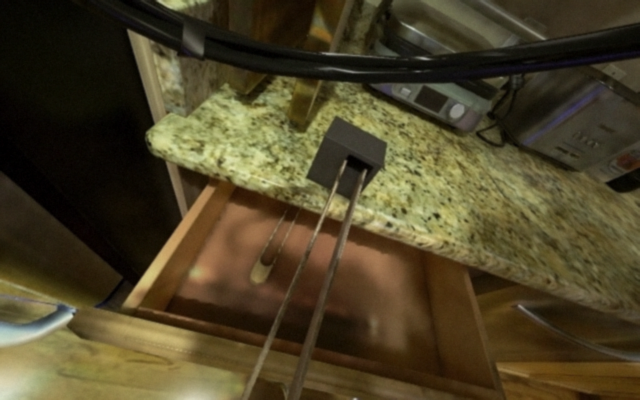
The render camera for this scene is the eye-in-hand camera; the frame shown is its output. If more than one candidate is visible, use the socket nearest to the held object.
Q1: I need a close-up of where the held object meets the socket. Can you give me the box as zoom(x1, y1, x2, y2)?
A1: zoom(290, 140, 400, 250)
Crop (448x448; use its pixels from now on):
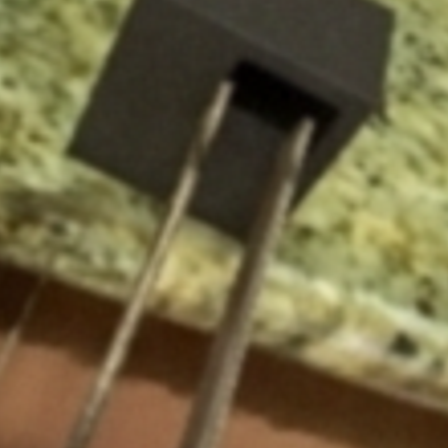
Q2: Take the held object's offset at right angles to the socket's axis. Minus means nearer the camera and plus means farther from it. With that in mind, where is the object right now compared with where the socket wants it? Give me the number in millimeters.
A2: +2.3 mm
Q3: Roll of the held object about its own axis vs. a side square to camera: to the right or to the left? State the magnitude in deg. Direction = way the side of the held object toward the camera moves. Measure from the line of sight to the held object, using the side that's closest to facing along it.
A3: Right, 8 degrees
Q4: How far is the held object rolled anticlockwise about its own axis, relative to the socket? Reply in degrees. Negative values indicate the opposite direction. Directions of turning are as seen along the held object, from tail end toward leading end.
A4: 3
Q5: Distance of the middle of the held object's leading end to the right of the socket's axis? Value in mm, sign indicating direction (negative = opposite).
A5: -3.0
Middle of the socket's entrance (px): (271, 114)
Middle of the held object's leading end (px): (255, 123)
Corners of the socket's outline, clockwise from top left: (240, 57), (343, 110), (299, 167), (203, 118)
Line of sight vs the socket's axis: 37 degrees
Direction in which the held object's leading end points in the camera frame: [0.32, -0.69, 0.65]
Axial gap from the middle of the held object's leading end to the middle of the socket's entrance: 2.2 mm
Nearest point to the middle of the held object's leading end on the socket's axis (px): (269, 119)
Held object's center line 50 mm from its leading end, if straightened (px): (210, 260)
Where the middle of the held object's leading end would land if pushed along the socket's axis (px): (257, 118)
